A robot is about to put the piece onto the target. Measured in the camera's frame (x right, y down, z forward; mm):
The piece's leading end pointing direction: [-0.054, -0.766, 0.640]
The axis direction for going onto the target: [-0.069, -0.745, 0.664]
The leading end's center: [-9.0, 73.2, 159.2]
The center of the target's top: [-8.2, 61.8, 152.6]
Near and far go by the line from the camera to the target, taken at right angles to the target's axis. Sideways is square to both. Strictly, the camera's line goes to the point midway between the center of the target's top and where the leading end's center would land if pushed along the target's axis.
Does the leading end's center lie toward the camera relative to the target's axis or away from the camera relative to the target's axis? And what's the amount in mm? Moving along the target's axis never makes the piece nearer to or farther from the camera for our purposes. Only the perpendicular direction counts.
away, 13 mm

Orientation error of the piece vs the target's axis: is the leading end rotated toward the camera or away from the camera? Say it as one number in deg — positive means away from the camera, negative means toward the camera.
-2

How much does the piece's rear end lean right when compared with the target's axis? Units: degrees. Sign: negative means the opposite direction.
-1

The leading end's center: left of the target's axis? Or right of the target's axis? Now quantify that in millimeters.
left, 1 mm
